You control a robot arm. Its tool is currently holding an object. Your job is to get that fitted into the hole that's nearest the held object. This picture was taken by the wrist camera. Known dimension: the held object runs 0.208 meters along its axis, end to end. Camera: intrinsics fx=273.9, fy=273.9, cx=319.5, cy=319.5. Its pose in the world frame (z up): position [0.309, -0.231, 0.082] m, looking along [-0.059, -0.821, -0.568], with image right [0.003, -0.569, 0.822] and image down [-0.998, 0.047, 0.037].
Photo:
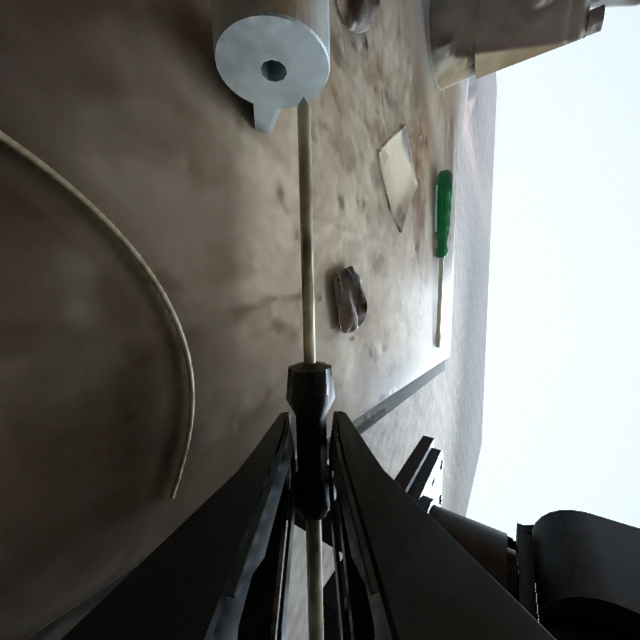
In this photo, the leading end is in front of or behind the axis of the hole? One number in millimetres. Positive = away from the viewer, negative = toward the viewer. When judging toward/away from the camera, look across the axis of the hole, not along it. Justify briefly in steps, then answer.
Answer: Leading end at [303, 96], hole at [273, 71]
Gap along the axis ≈ 5.1 mm
Pushed straight in, it lands at [303, 77]
Its miss has a component of 4.6 px away from the viewer
Scale that way ≈ 2.83 px/mm
Offset = 4.6 / 2.83 = 1.6 mm
=> 1.6
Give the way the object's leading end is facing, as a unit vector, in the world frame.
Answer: [1.00, 0.05, 0.01]
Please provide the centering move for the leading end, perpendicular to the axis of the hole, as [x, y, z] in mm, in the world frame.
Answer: [-0.2, 6.5, -5.3]
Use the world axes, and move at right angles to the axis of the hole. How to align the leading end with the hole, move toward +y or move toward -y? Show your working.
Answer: Move to the right ≈ -8.2 mm, along [0.02, -0.64, 0.77]
Move away from the viewer ≈ -1.6 mm, along [0.03, -0.77, -0.64]
y: -8.2 × -0.64 + -1.6 × -0.77 = 6.5 mm
=> +y
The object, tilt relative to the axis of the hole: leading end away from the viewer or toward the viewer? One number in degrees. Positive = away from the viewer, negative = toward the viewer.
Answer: -1
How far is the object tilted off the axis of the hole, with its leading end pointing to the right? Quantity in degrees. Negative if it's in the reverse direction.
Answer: 0
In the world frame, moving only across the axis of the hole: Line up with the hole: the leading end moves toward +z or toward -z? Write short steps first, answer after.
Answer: Move to the right ≈ -8.2 mm, along [0.02, -0.64, 0.77]
Move away from the viewer ≈ -1.6 mm, along [0.03, -0.77, -0.64]
z: -8.2 × 0.77 + -1.6 × -0.64 = -5.3 mm
=> -z
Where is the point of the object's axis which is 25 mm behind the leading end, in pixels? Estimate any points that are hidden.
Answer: [305, 187]
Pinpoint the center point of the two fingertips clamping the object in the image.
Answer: [310, 428]
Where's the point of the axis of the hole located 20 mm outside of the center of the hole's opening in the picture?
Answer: [276, 146]
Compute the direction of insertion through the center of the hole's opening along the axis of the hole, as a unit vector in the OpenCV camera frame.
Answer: [-0.02, -1.00, -0.09]
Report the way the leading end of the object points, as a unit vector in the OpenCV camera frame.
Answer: [-0.02, -0.99, -0.11]
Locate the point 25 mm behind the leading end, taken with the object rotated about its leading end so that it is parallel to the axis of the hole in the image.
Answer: [305, 186]
